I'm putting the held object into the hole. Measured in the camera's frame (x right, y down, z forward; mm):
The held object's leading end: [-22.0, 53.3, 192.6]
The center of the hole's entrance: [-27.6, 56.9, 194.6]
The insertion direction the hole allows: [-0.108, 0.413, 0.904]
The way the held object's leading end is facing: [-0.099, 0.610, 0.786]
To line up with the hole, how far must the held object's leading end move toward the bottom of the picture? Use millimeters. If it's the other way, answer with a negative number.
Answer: 2.5
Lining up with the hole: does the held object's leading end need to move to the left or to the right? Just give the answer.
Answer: left
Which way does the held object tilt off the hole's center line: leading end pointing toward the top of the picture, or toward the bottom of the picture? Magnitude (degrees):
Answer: down, 13°
